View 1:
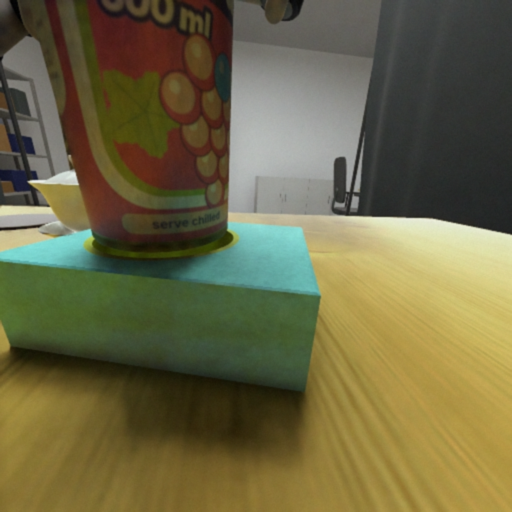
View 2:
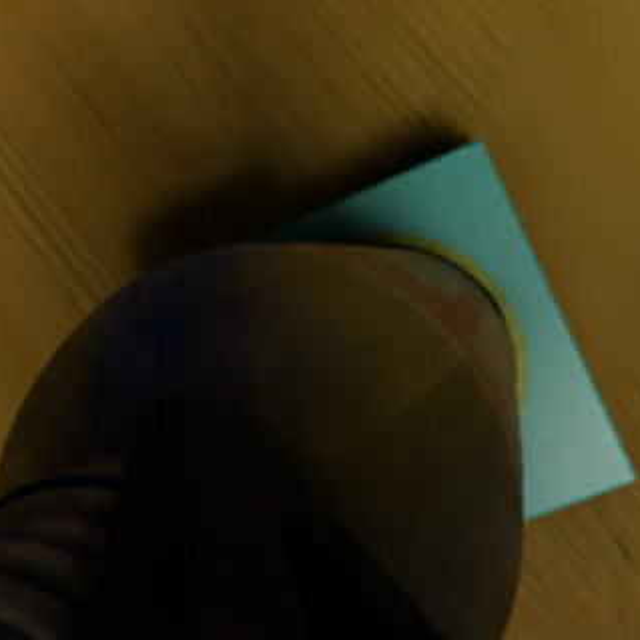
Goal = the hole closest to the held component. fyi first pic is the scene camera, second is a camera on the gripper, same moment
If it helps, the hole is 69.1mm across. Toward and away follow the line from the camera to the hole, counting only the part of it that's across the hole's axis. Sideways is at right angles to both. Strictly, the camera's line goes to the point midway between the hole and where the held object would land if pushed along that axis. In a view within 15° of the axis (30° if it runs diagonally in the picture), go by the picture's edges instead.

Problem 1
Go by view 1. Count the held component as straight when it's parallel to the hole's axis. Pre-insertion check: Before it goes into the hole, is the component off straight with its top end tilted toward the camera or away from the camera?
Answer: Its top end is tilted 7.0° toward the camera.
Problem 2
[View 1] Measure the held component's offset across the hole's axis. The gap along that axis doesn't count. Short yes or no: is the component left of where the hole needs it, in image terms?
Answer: Yes
